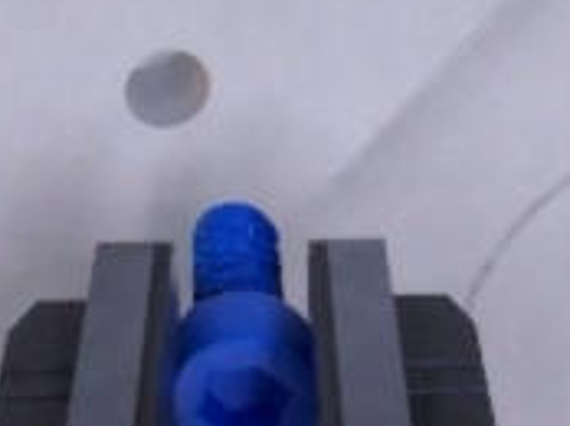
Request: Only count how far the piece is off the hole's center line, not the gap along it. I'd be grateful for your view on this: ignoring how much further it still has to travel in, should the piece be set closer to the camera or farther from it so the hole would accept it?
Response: closer

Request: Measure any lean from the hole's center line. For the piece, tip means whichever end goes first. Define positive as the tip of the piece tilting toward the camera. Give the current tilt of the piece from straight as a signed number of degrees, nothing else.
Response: -6

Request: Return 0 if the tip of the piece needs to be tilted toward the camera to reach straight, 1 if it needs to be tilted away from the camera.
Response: 0

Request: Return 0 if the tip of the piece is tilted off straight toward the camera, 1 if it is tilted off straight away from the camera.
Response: 1

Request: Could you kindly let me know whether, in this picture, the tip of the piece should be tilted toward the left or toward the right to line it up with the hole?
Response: The tip should be tilted toward the left.

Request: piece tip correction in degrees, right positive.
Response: -9
